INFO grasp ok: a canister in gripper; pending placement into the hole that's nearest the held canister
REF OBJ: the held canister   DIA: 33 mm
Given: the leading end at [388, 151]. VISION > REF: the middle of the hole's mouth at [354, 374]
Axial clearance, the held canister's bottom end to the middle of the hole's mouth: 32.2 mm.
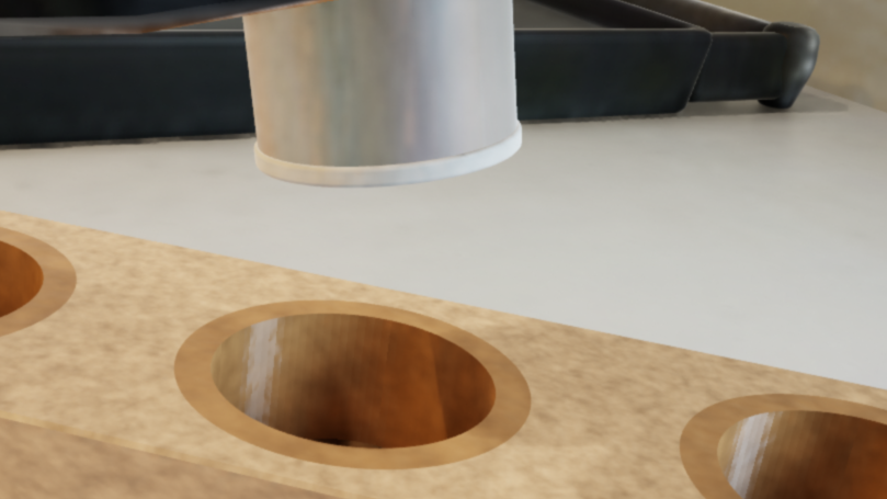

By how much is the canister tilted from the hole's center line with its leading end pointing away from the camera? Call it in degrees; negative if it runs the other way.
-2
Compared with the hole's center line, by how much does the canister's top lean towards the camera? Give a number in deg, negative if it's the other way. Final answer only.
-2
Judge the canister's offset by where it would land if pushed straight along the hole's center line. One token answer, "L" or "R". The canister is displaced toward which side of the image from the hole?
R
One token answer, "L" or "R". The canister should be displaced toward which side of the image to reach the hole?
L
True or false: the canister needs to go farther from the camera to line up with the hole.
True
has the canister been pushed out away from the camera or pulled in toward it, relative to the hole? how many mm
pulled in toward the camera, 2.1 mm
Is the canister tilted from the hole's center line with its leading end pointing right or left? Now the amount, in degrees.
Right, 11°
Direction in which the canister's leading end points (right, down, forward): [0.08, 0.93, 0.36]
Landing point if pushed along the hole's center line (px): [360, 382]
